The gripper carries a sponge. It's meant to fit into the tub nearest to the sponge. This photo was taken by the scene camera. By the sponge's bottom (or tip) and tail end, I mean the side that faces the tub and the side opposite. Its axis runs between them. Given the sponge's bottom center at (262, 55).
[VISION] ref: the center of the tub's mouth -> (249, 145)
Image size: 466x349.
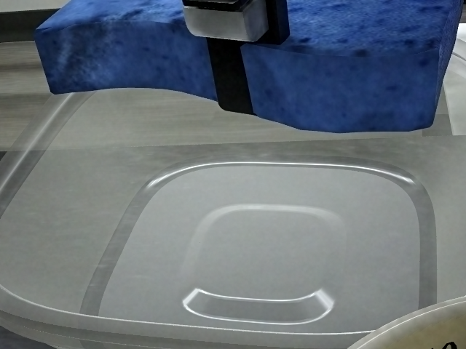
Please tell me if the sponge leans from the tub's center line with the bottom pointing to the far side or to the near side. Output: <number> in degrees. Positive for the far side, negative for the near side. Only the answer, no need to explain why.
-1

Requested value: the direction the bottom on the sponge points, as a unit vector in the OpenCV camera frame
[0.13, 0.80, 0.59]

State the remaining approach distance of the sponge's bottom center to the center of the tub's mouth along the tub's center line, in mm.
35 mm

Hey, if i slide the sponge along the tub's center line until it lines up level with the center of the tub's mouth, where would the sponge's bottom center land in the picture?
(272, 144)
